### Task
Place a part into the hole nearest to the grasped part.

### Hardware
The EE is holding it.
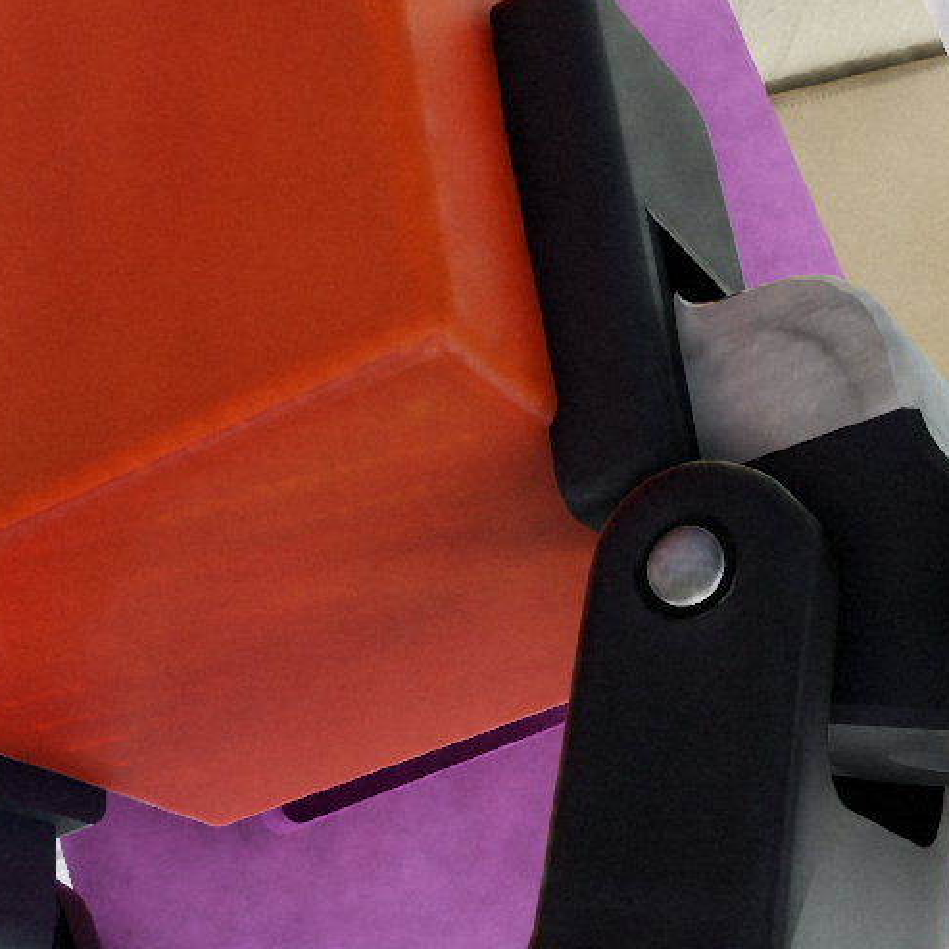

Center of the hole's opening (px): x=456, y=454
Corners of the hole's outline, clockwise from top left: x=100, y=283, x=620, y=117, x=823, y=630, x=268, y=839
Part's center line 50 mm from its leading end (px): x=45, y=152
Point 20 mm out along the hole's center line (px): x=464, y=414
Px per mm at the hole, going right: 10.4

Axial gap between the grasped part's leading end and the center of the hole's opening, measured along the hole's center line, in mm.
Unclear from nearly end-on: probably 11 to 29 mm. A side view would settle it.
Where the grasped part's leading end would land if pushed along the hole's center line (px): x=448, y=476
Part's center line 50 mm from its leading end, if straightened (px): x=482, y=282
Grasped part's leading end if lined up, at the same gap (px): x=464, y=412

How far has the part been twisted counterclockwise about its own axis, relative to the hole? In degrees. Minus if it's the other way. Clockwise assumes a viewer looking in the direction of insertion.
-7

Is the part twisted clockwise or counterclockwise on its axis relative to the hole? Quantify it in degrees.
Clockwise, 7°

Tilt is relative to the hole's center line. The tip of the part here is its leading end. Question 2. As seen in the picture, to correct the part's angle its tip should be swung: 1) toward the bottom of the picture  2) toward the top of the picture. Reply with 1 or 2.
2

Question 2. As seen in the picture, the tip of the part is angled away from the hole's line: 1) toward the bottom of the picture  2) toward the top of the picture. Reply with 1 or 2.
1

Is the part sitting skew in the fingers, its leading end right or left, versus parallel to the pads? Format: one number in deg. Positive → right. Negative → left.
0

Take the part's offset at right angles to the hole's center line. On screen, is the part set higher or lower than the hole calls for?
lower

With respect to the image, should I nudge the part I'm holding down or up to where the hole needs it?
up

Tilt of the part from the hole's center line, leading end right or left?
Right
